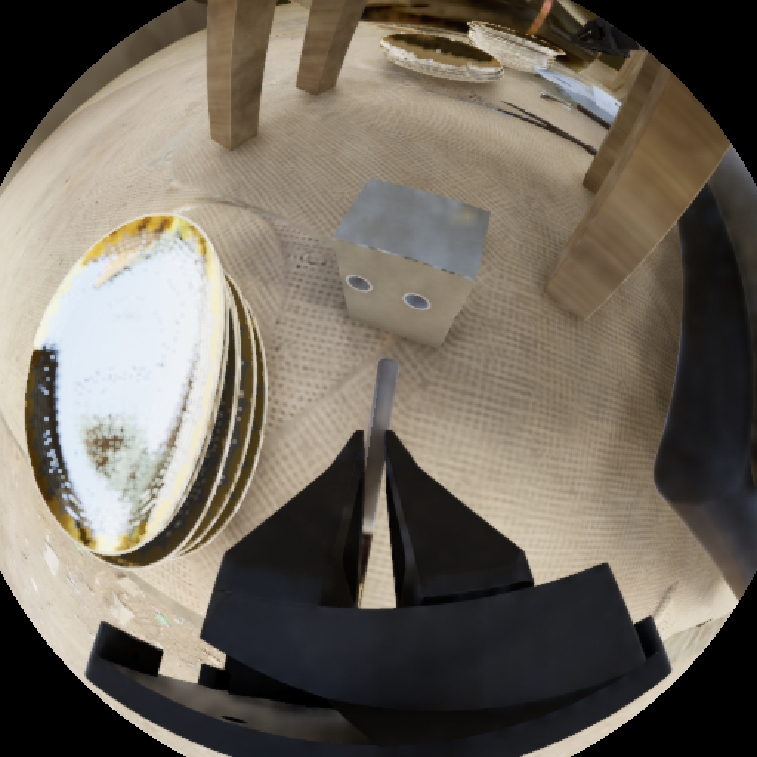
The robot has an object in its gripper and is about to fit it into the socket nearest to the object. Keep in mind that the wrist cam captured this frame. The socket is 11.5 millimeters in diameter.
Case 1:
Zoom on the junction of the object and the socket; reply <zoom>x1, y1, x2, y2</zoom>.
<zoom>290, 230, 490, 430</zoom>
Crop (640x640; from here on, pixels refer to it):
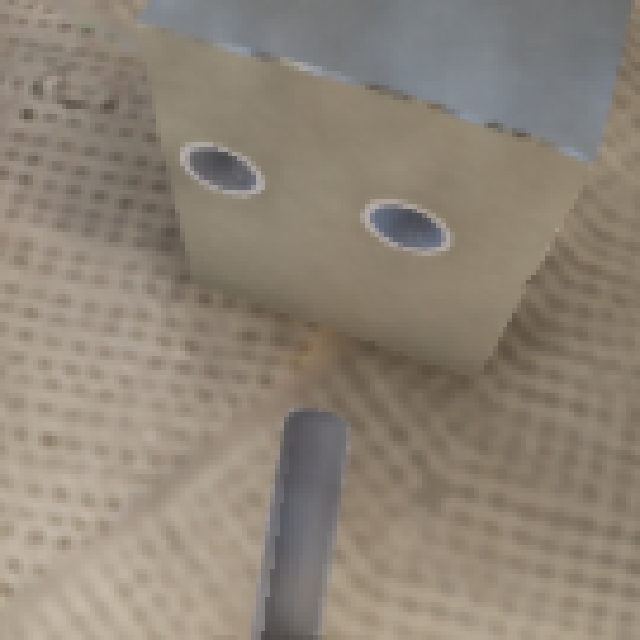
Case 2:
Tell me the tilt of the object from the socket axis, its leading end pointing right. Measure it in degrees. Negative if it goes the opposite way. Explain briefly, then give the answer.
Leading end at (318, 413)
20 mm back along its center line: (295, 567)
If it were straight, that would be at (264, 558)
The difference has a component of 32.2 px right
At about 7.96 px/mm, that's 32.2 / 7.96 = 4.0 mm
Its rear end leans asin(4.0 / 20) = 12° that way, so its leading end points left
So: -12
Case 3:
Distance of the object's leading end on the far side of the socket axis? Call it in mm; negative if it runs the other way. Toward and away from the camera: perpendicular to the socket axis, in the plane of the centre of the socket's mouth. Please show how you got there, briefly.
Leading end at (318, 413), socket at (406, 227)
Gap along the axis ≈ 34.2 mm
Pushed straight in, it lands at (398, 198)
Its miss has a component of 25.1 px towards the camera
Scale that way ≈ 3.4 px/mm
Offset = 25.1 / 3.4 = 7.4 mm
So: -7.4
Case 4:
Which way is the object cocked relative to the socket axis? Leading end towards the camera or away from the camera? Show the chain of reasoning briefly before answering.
If it were straight, the object would be seen about 73° from end-on
It's seen about 80° from end-on
Its rear end leans 80 - 73 = 7° away from the camera, so its leading end points towards the camera
So: towards
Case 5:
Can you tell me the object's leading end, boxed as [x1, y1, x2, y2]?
[285, 405, 352, 421]
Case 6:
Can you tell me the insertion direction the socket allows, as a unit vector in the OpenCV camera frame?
[0.34, -0.91, 0.22]
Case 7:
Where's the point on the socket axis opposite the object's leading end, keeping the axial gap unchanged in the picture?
(331, 435)
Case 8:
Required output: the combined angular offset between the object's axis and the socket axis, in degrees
13
